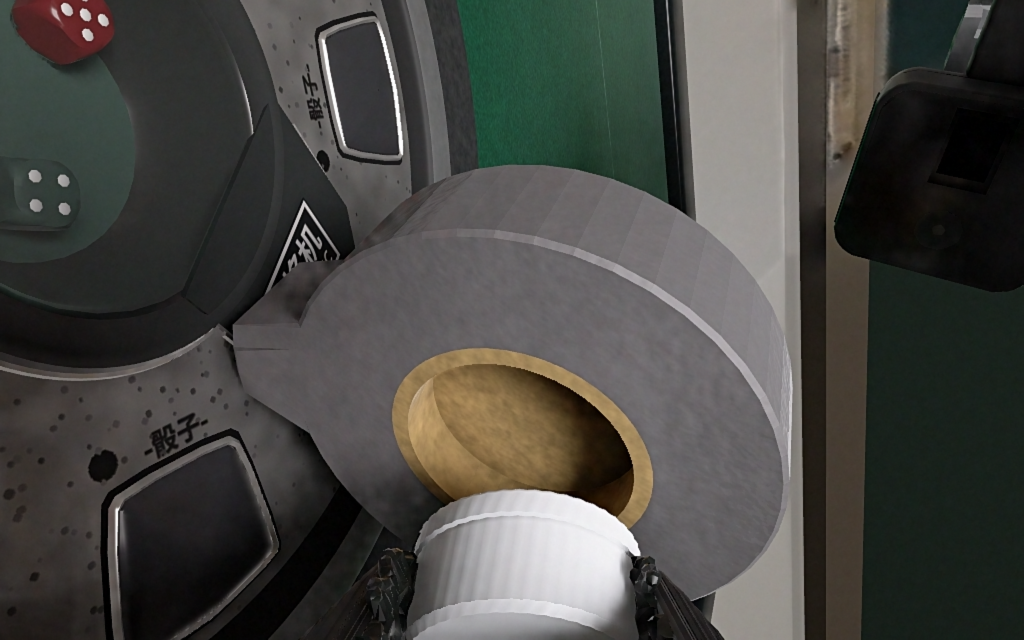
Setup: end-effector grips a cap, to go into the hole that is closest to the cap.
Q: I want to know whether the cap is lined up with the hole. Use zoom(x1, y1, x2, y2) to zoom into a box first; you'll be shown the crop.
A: zoom(270, 170, 740, 640)
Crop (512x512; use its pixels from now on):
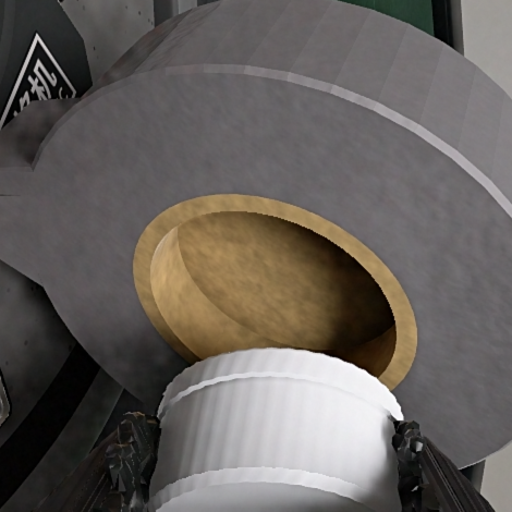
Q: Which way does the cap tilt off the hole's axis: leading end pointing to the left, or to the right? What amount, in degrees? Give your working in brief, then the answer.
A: Leading end at [280, 418]
10 mm back along its center line: [276, 494]
If it were straight, that would be at [255, 487]
The difference has a component of 22.5 px to the right
At about 8.55 px/mm, that's 22.5 / 8.55 = 2.6 mm
Its tail end leans asin(2.6 / 10) = 15° that way, so its leading end points to the left
So: left, 15 deg
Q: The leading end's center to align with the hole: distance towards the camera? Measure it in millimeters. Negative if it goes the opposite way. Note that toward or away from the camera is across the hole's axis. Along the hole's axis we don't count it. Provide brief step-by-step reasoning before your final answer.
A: Leading end at [280, 418], hole at [268, 312]
Gap along the axis ≈ 9.2 mm
Pushed straight in, it lands at [300, 363]
Its miss has a component of 33.5 px further from the camera
Scale that way ≈ 4.68 px/mm
Offset = 33.5 / 4.68 = 7.2 mm
So: 7.2
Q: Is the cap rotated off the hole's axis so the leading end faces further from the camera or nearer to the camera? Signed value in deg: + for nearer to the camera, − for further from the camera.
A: 1
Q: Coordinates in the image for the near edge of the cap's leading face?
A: [311, 349]
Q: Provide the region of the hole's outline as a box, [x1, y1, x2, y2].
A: [150, 211, 396, 399]
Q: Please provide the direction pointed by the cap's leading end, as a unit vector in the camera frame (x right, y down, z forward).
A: [0.07, -0.66, 0.75]
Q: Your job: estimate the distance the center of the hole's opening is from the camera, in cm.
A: 10.3 cm
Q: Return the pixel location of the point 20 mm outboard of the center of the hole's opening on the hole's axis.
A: [212, 440]
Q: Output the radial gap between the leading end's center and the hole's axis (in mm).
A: 9.7 mm
